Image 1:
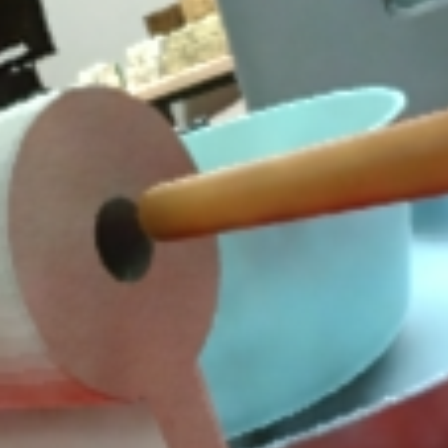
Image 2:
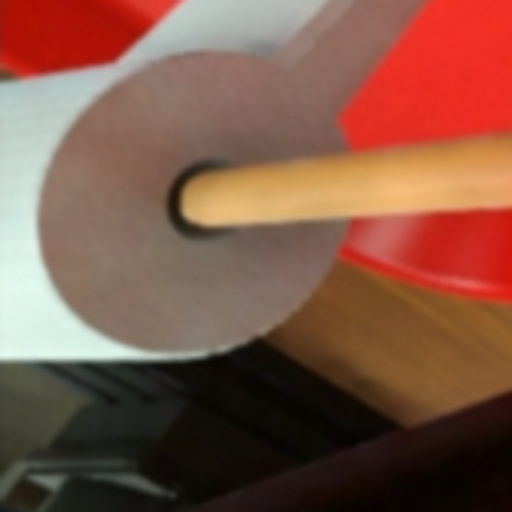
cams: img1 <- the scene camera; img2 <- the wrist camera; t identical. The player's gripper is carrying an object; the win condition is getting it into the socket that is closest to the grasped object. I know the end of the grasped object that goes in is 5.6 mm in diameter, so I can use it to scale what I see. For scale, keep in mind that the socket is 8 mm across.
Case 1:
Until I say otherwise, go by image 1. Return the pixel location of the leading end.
x=151, y=216
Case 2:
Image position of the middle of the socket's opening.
x=124, y=239
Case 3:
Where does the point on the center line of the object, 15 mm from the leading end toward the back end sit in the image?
x=304, y=184
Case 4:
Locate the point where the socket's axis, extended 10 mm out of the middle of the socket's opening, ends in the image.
x=217, y=220
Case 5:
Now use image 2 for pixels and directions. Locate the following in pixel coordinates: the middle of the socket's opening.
x=211, y=199
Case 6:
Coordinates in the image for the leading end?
x=204, y=198
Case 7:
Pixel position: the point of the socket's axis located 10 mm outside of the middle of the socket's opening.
x=274, y=194
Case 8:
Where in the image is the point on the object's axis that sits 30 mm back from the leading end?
x=414, y=177
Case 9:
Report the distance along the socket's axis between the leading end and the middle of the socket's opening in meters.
0.0024 m
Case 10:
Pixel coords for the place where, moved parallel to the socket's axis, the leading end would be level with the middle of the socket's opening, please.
x=189, y=200
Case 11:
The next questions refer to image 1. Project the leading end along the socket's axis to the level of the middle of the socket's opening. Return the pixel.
x=130, y=221
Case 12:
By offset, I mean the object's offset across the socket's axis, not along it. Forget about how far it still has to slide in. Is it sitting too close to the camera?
No
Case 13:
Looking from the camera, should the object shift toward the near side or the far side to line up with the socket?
Near side
